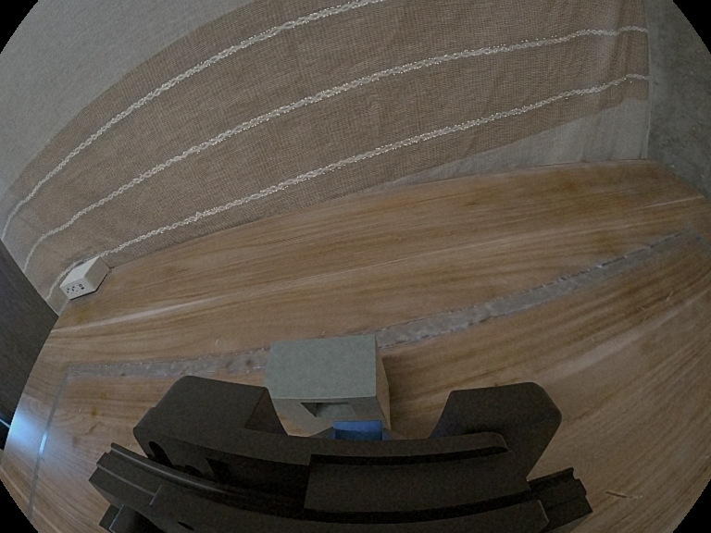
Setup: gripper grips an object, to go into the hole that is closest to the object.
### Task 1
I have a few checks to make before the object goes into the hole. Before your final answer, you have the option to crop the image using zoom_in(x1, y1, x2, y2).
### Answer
zoom_in(240, 340, 430, 530)
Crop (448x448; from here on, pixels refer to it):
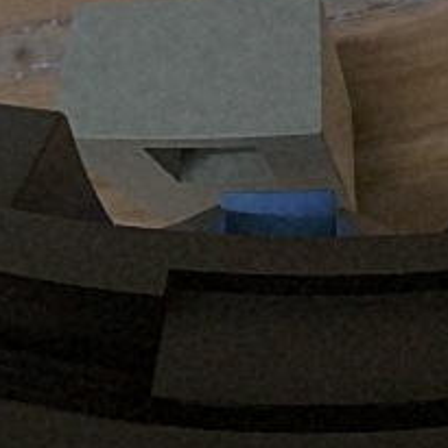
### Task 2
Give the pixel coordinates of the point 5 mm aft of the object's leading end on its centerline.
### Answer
(285, 222)
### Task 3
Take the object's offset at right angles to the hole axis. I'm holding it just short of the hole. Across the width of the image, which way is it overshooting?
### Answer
To the right.
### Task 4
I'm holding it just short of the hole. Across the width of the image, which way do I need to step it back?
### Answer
To the left.
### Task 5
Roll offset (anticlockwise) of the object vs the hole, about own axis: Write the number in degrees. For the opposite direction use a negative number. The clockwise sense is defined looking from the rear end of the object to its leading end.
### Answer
-1
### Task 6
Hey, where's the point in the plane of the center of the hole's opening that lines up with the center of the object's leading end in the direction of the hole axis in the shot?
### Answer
(286, 168)
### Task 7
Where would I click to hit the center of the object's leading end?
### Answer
(286, 203)
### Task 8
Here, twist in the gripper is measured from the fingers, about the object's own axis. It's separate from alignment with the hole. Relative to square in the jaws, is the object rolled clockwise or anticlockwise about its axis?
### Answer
Anticlockwise
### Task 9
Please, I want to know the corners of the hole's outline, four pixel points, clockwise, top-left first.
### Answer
(142, 148), (255, 146), (278, 180), (178, 182)
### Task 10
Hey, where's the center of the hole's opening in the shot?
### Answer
(213, 166)
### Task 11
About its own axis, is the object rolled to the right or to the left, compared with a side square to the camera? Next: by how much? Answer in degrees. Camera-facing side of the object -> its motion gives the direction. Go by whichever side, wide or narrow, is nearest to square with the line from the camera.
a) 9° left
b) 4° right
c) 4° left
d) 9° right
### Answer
a
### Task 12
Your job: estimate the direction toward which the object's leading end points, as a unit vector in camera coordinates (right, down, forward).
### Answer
[0.03, -0.70, 0.72]
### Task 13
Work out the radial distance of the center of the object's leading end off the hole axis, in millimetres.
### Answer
17.9
